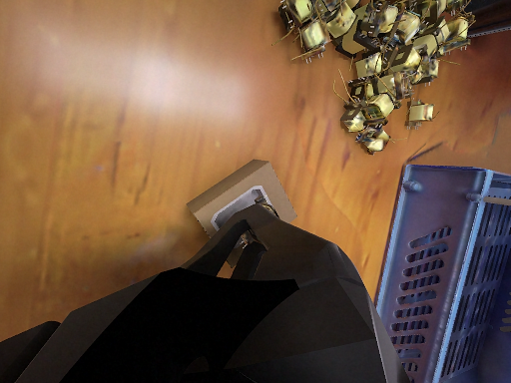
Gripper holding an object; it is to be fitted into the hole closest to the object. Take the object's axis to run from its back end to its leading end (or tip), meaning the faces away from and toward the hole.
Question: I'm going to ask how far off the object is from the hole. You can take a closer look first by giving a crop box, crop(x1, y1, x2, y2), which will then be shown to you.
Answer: crop(170, 150, 300, 280)
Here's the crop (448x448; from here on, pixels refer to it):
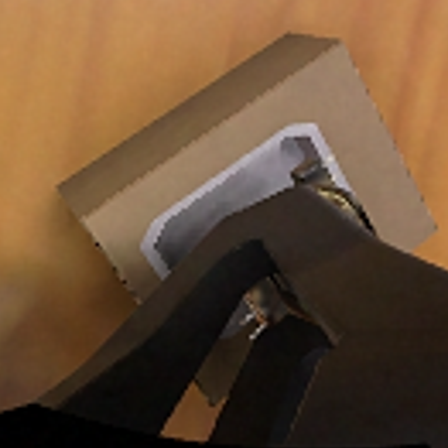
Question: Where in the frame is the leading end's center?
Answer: (286, 243)
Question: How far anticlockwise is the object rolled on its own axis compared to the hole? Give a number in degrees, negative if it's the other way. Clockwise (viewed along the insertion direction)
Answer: +0.7
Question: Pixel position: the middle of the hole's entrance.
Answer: (259, 231)
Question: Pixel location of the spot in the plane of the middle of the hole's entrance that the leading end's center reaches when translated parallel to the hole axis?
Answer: (251, 219)
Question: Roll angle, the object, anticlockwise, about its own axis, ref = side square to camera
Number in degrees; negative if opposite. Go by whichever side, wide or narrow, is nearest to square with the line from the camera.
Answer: -34.6
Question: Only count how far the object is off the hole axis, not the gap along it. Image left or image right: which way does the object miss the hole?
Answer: Image left
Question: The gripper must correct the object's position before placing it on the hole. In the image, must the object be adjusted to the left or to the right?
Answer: To the right
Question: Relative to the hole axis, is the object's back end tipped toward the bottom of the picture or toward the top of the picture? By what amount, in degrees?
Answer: 5.1° up
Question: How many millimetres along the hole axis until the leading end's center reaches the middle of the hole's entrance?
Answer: 13.8 mm
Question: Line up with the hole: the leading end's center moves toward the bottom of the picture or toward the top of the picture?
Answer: down
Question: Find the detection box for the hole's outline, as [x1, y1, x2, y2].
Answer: [146, 124, 360, 338]
